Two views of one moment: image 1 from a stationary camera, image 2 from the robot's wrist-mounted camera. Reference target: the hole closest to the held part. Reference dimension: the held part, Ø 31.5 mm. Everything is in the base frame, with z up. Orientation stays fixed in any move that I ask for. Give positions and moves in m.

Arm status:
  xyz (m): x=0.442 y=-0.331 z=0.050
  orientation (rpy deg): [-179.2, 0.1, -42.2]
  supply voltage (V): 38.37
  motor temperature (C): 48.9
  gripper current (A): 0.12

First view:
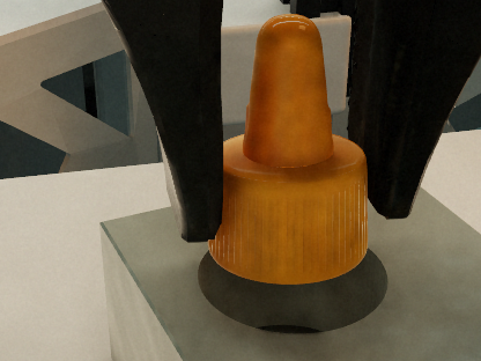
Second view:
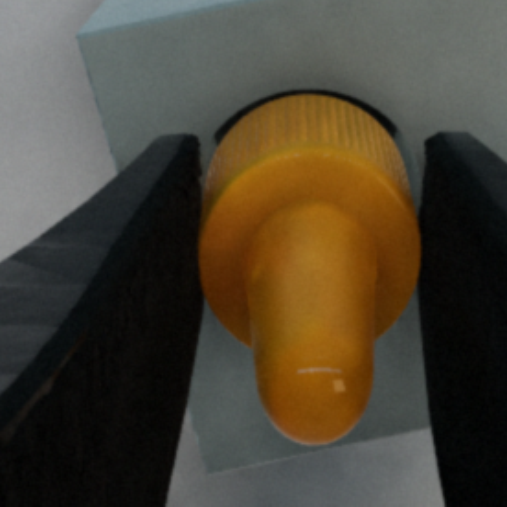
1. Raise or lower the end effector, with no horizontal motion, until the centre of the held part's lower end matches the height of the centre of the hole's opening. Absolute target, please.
x=0.442 y=-0.331 z=0.046
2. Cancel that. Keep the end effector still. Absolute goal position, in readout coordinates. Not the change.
x=0.442 y=-0.331 z=0.050
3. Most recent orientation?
[-179.2, 0.1, -42.2]
